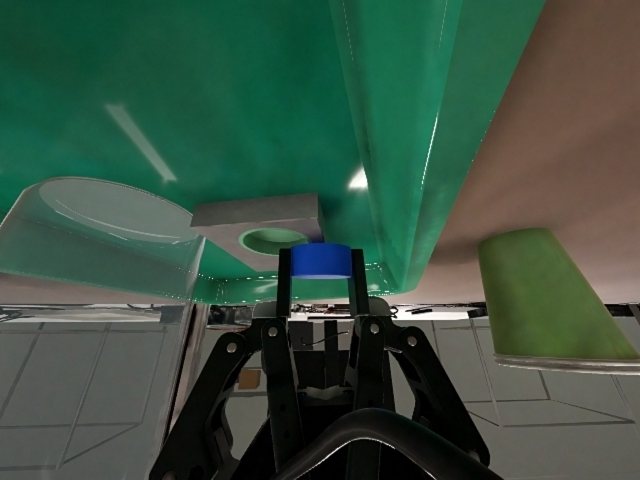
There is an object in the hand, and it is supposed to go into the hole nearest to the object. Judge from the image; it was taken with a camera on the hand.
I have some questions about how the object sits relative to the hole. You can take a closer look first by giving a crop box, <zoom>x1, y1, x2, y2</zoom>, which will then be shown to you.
<zoom>180, 160, 410, 390</zoom>
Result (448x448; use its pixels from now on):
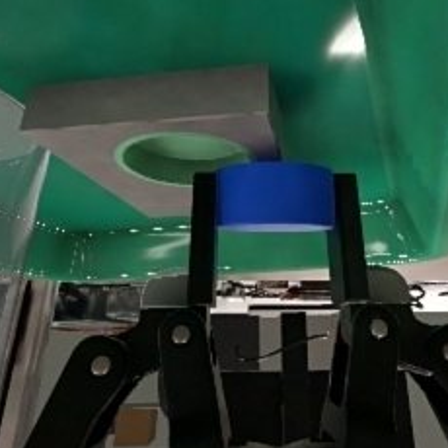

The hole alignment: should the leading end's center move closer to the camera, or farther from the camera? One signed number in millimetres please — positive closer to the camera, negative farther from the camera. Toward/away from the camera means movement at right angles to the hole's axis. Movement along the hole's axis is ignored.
-5.2

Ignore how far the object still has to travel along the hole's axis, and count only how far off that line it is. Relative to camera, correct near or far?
Far

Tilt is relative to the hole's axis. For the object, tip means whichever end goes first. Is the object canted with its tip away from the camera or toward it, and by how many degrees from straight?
Tip toward the camera, 10.3°

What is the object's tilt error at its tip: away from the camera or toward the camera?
The tip is off by 10.3° toward the camera.

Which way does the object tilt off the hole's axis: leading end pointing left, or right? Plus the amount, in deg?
0.5° left
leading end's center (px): [273, 174]
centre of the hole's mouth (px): [188, 163]
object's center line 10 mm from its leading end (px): [273, 205]
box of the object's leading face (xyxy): [214, 161, 333, 184]
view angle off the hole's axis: 67.6°
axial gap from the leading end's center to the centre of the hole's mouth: 5.1 mm
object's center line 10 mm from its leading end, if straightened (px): [274, 204]
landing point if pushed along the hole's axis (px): [273, 160]
